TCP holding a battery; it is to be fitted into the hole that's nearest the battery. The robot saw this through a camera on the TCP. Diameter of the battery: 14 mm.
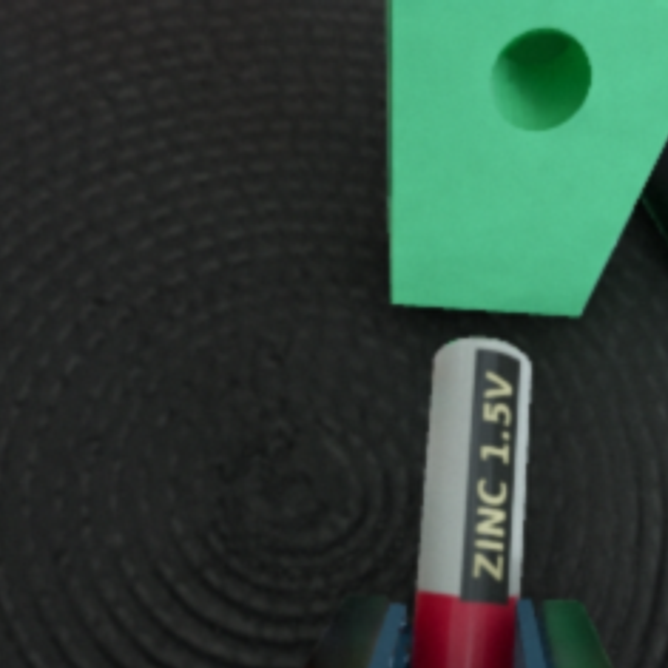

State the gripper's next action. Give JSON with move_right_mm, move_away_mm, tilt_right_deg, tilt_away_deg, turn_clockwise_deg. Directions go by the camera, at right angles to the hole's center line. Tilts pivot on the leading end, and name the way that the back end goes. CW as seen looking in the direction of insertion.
{"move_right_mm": 11.2, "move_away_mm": -7.7, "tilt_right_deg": 7, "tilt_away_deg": -2, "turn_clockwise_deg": 0}
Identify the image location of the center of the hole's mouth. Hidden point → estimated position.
[540, 84]
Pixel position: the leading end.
[483, 358]
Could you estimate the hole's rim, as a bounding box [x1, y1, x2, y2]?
[489, 27, 591, 131]
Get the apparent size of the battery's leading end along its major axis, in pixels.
97
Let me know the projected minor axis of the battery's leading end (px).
49
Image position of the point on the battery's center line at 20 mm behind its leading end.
[474, 490]
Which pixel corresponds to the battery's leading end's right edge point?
[531, 359]
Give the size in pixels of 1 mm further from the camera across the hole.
6.9
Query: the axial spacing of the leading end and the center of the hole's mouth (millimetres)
38
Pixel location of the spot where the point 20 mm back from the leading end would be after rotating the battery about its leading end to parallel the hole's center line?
[490, 489]
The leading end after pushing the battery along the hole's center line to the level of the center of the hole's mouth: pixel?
[470, 140]
